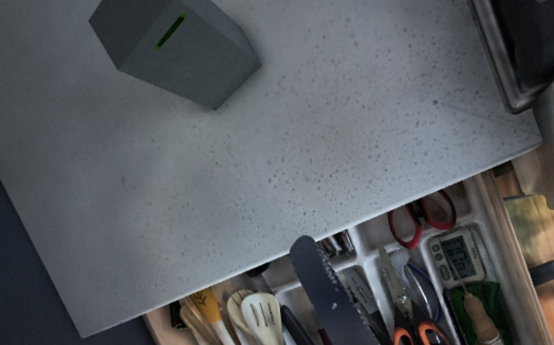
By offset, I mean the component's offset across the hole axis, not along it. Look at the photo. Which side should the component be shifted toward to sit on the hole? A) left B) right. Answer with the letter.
A
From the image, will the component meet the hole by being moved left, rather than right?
Yes
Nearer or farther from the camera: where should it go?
nearer
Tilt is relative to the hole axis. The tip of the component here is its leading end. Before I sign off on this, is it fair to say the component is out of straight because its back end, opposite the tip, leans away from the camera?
No
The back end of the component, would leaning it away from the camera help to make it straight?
Yes
